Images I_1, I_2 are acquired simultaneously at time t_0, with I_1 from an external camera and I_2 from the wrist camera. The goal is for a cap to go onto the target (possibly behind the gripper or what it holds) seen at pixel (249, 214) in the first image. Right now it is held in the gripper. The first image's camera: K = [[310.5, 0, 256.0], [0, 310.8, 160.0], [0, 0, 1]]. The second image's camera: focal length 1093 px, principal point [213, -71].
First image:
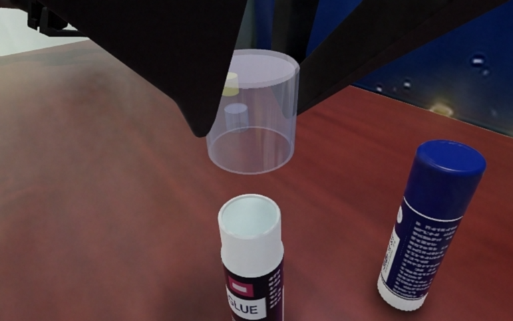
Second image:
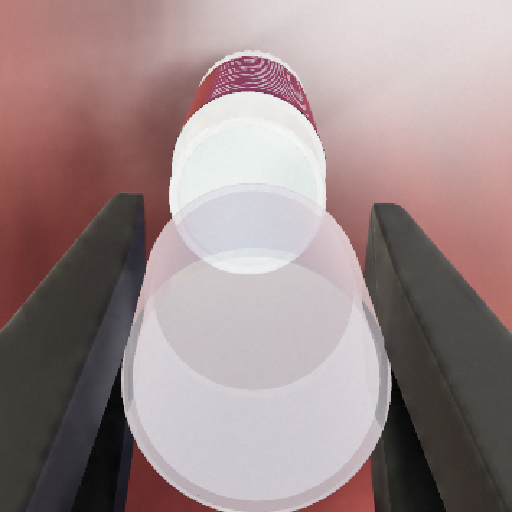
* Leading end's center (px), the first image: [251, 147]
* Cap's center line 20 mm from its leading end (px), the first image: [248, 82]
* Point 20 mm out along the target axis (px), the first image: [245, 168]
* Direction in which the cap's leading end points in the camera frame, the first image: [0.02, 0.80, 0.59]
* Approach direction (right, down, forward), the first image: [0.05, 0.82, 0.57]
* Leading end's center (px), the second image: [252, 290]
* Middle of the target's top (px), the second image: [247, 196]
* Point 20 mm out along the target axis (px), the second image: [245, 233]
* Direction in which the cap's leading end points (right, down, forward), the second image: [0.02, -0.02, 1.00]
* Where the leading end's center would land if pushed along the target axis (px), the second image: [253, 224]
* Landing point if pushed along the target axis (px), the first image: [255, 220]
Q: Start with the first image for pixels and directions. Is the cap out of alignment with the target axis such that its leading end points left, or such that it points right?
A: Left
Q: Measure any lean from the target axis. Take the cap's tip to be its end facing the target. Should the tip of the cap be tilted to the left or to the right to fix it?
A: The tip should be tilted to the right.
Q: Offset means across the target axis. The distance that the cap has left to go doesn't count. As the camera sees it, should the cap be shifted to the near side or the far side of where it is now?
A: the far side
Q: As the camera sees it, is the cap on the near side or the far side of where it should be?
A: the near side
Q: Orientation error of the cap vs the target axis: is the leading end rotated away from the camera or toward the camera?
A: Away
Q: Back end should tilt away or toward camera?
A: away
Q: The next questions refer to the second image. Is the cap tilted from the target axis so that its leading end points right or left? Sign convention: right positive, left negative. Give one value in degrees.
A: -1
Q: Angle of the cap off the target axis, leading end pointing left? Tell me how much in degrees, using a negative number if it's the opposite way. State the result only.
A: 1
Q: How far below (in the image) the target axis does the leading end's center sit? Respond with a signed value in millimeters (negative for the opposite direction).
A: 3.9
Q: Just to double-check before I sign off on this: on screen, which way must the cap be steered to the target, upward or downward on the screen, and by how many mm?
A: Upward, 3.9 mm
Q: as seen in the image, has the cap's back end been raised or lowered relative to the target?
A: it's been lowered.
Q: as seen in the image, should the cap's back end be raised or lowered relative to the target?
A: it should be raised.
